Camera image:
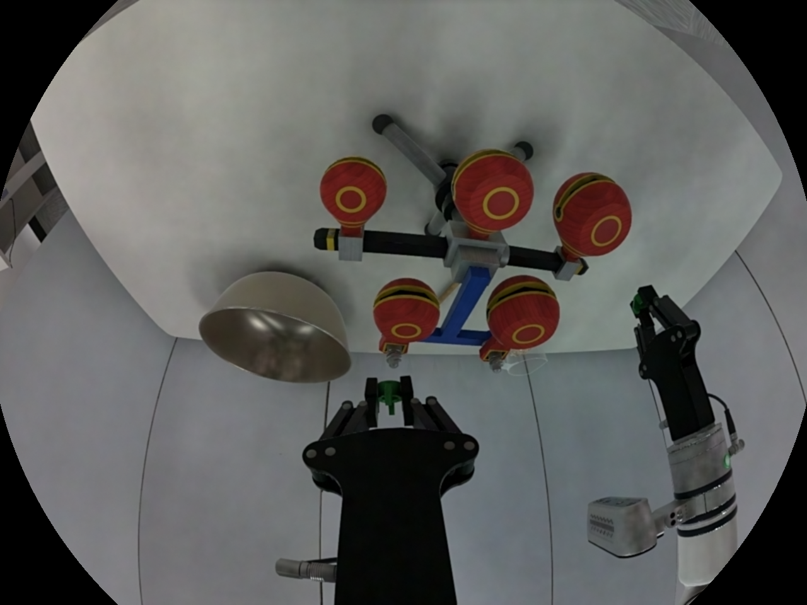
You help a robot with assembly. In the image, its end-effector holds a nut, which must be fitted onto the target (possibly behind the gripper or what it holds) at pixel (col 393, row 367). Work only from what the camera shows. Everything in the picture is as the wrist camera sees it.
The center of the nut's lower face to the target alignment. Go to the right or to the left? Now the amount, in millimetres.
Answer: 3 mm right

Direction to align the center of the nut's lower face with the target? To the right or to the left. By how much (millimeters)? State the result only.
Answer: 3 mm right

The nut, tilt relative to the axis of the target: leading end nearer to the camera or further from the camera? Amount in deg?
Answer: 0.7 degrees further
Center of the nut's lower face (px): [389, 384]
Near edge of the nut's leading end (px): [389, 379]
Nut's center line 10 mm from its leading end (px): [390, 398]
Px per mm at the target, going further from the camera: 0.6
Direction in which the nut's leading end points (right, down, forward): [-0.04, -0.80, 0.60]

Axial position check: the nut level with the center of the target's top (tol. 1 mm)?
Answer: No
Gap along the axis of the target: 13 mm
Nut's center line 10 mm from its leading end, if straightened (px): [389, 398]
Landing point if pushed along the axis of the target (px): [389, 367]
